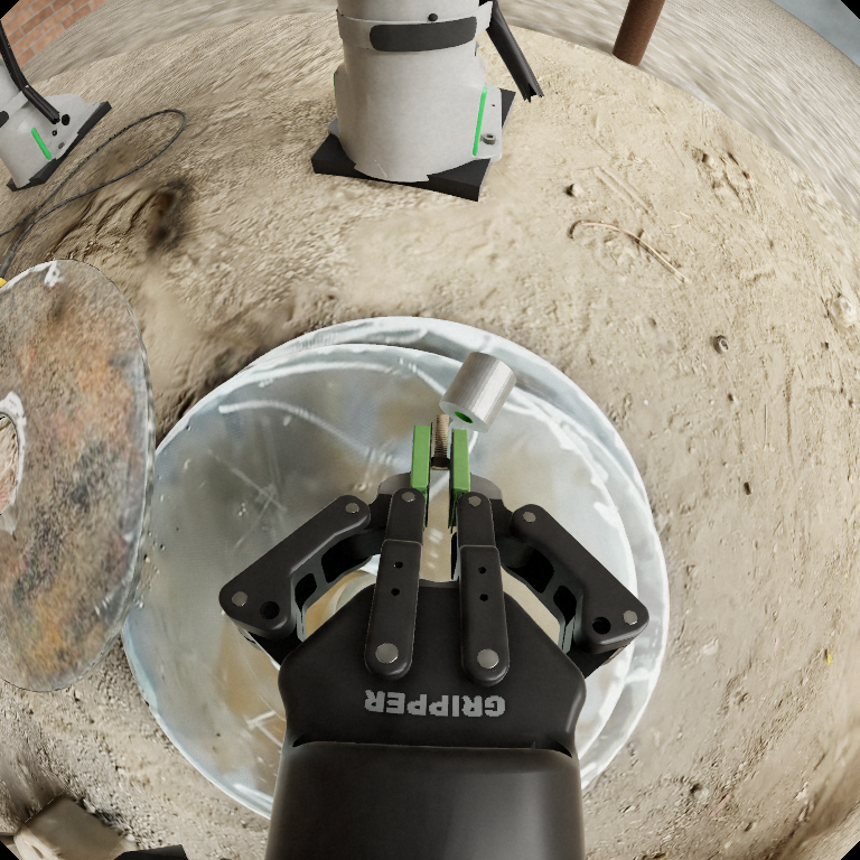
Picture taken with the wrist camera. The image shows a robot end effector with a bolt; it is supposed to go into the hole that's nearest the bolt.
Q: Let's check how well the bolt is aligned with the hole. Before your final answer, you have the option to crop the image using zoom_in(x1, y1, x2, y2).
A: zoom_in(380, 370, 500, 490)
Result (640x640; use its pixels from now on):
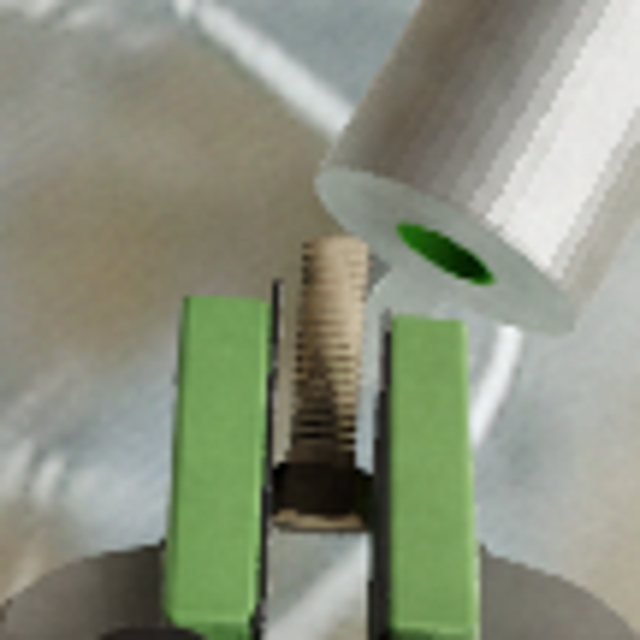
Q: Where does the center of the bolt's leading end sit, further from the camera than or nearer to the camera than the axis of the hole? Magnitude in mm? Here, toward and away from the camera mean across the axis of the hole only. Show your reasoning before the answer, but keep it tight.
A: Leading end at (337, 243), hole at (445, 254)
Gap along the axis ≈ 2.9 mm
Pushed straight in, it lands at (354, 215)
Its miss has a component of 12.8 px further from the camera
Scale that way ≈ 3.16 px/mm
Offset = 12.8 / 3.16 = 4.1 mm
=> further, 4.1 mm
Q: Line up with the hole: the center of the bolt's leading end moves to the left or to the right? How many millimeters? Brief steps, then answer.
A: Leading end at (337, 243), hole at (445, 254)
Gap along the axis ≈ 2.9 mm
Pushed straight in, it lands at (354, 215)
Its miss has a component of 98.5 px to the left
Scale that way ≈ 11.57 px/mm
Offset = 98.5 / 11.57 = 8.5 mm
=> right, 8.5 mm
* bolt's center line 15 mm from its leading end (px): (325, 411)
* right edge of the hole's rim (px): (488, 279)
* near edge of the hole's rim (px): (453, 242)
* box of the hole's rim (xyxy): [401, 225, 489, 282]
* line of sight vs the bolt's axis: 74°
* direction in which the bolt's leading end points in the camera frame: [0.08, -0.97, 0.24]
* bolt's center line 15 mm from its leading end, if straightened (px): (250, 388)
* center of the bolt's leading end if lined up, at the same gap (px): (428, 282)
